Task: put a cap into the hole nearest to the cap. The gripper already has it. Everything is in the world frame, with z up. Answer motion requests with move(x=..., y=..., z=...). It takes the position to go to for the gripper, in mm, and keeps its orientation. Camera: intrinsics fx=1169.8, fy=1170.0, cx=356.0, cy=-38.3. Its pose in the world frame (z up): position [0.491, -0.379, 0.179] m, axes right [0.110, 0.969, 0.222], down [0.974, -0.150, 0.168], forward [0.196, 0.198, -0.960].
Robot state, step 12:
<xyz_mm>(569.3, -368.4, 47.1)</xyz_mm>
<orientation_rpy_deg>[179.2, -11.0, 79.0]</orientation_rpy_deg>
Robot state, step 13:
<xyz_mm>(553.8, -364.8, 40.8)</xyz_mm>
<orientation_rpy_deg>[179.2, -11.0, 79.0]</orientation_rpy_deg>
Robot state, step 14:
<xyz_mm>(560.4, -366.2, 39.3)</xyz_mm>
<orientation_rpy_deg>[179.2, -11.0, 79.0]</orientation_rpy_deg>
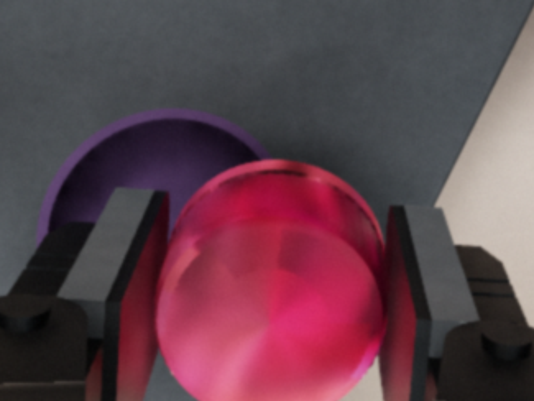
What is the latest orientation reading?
[179.2, -11.0, 79.0]

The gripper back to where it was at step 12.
move(x=569.3, y=-368.4, z=47.1)
